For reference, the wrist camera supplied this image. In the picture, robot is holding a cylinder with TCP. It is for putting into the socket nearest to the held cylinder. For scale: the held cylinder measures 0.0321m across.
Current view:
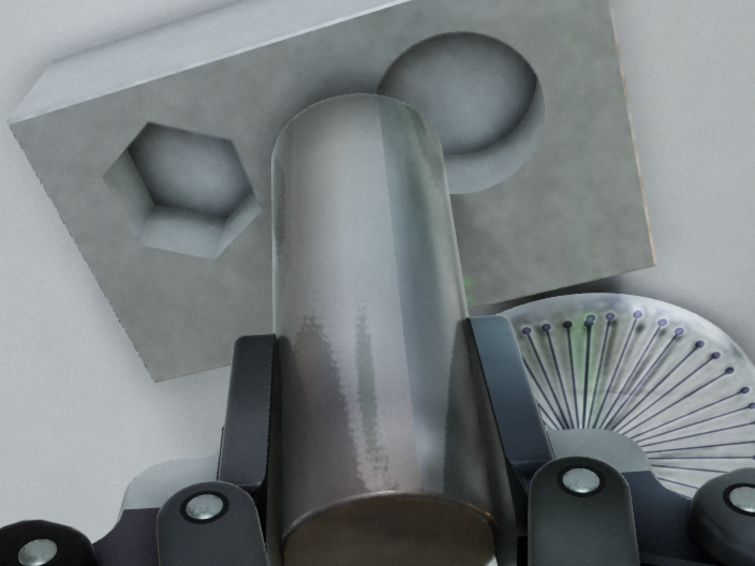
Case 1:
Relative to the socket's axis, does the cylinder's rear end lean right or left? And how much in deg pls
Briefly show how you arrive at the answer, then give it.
Leading end at (357, 161)
50 mm back along its center line: (375, 373)
If it were straight, that would be at (339, 313)
The difference has a component of 35.6 px right
At about 6.47 px/mm, that's 35.6 / 6.47 = 5.5 mm
Its rear end leans asin(5.5 / 50) = 6° that way, so its leading end points left
Answer: Right, 6°
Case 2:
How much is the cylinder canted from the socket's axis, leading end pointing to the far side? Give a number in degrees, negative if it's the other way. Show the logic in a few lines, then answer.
If it were straight, the cylinder would be seen about 27° from end-on
It's seen about 42° from end-on
Its rear end leans 42 - 27 = 15° to the far side, so its leading end points to the near side
Answer: -15
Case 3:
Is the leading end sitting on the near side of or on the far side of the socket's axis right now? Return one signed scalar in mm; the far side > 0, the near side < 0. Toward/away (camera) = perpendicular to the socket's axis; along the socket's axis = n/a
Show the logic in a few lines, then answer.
Leading end at (357, 161), socket at (457, 117)
Gap along the axis ≈ 11.6 mm
Pushed straight in, it lands at (360, 134)
Its miss has a component of 20.0 px to the far side
Scale that way ≈ 4.79 px/mm
Offset = 20.0 / 4.79 = 4.2 mm
Answer: 4.2
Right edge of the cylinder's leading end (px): (442, 157)
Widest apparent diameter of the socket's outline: 174 px
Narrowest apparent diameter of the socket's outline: 161 px
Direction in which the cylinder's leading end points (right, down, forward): [-0.06, -0.80, 0.59]
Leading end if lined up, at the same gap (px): (459, 143)
